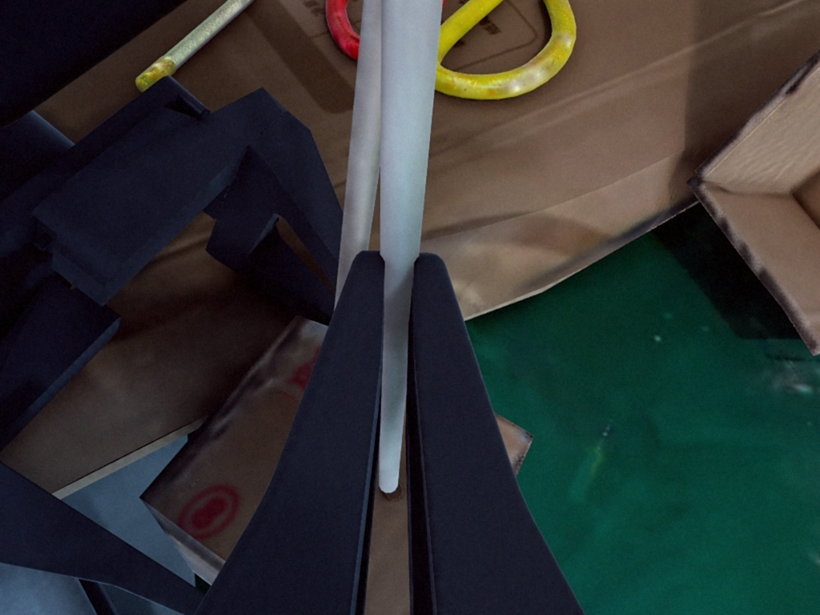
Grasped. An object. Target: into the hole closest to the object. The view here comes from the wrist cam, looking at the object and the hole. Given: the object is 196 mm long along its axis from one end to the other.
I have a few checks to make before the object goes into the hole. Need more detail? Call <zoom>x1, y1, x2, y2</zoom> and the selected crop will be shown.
<zoom>320, 440, 420, 540</zoom>
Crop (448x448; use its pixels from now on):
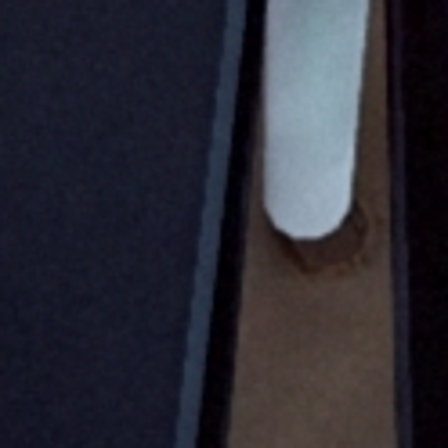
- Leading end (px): x=306, y=199
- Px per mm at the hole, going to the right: 17.5
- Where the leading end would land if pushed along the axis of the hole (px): x=300, y=226
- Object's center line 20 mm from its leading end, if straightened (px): x=334, y=71
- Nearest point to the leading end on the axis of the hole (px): x=334, y=199

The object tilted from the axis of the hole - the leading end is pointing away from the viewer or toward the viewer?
Away

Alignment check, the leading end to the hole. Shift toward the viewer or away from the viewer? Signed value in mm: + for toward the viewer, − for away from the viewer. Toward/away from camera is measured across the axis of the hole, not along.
-0.4

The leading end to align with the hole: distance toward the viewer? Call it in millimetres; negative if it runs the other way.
-0.4

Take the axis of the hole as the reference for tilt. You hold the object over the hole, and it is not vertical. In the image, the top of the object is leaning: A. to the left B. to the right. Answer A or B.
A

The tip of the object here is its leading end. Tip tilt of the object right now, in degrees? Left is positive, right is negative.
-2.4°
